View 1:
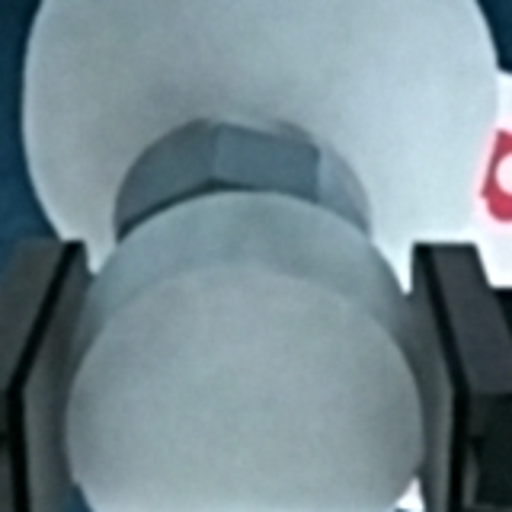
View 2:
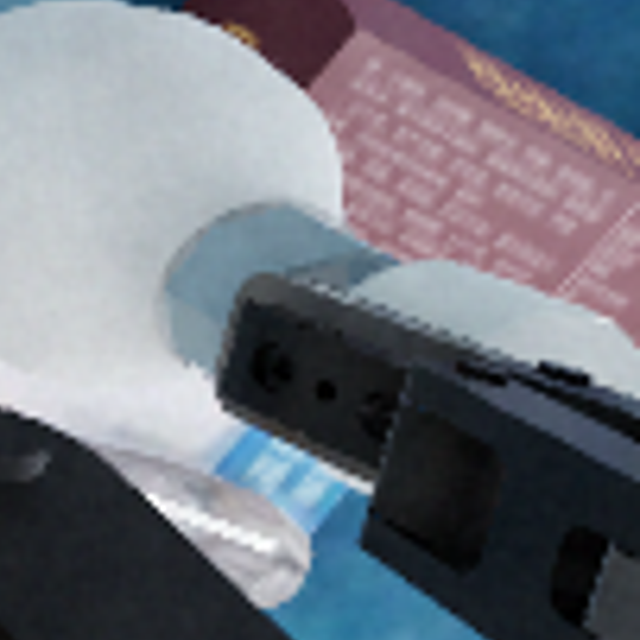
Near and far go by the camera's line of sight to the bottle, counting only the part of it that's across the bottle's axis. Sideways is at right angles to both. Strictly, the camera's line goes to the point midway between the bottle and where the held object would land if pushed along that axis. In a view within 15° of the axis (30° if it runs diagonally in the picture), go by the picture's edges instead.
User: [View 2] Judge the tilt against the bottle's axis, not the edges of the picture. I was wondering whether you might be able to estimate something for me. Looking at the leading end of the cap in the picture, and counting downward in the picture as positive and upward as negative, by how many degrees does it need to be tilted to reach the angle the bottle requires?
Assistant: -8°
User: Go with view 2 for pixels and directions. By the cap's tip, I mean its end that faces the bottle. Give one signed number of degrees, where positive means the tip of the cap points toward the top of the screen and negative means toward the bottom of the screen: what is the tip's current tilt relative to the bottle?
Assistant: -8
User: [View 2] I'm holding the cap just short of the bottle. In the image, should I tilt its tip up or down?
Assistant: Up
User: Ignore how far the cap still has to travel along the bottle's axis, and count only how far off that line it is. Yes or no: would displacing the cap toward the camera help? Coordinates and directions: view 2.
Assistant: Yes
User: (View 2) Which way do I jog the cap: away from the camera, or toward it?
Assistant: toward
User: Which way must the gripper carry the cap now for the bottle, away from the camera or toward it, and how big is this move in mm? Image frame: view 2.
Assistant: Toward the camera, 2 mm.
